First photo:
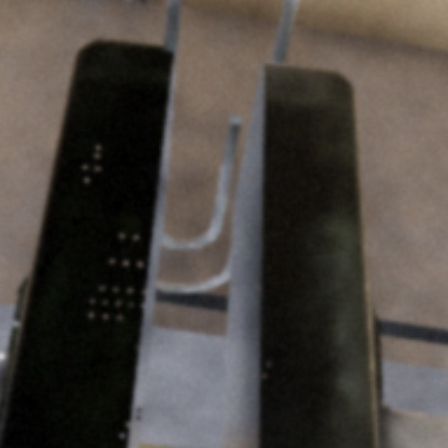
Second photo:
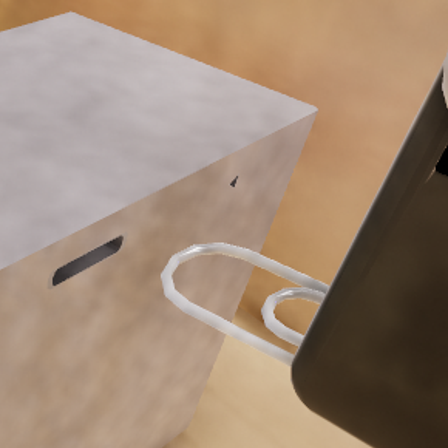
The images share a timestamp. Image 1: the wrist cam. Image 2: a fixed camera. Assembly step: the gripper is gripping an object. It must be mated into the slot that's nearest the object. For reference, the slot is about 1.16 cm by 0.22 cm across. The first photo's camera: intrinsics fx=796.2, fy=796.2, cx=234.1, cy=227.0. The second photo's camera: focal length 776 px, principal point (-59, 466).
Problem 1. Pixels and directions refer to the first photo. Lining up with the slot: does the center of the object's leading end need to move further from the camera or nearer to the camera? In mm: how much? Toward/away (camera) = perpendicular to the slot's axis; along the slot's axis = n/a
Further, 3.6 mm
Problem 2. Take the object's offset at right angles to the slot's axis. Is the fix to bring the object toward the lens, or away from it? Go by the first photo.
Away from the lens, 3.6 mm.
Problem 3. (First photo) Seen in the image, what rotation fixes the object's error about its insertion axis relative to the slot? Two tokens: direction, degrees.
clockwise 12
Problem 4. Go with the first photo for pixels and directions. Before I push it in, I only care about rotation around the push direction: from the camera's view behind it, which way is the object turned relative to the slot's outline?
Counterclockwise
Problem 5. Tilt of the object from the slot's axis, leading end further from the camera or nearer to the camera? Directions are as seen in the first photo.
Further
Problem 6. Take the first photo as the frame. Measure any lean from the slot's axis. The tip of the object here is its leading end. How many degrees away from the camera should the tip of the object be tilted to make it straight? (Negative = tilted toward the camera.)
-2°
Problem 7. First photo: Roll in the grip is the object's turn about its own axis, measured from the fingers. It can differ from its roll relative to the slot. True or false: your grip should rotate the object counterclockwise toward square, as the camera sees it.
False
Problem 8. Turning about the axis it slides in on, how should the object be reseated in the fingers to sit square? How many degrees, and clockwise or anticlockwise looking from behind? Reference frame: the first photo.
8 degrees clockwise
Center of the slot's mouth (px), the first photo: (200, 300)
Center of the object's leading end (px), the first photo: (185, 291)
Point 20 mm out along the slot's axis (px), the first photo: (217, 209)
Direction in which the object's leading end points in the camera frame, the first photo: [-0.11, 0.52, 0.85]
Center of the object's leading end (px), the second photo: (171, 257)
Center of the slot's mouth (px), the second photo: (88, 259)
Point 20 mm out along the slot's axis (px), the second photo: (251, 354)
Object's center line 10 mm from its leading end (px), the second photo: (260, 301)
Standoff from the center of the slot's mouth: 8.1 mm
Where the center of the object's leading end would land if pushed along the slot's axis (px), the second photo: (107, 223)
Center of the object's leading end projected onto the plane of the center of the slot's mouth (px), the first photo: (180, 323)
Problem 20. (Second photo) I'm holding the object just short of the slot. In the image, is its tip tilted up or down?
Down
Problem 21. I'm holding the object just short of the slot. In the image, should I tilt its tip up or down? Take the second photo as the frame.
Up
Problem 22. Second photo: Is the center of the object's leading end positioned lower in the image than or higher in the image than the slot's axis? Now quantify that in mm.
Higher, 4.1 mm
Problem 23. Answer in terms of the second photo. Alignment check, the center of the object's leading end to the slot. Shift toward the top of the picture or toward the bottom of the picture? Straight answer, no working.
Down
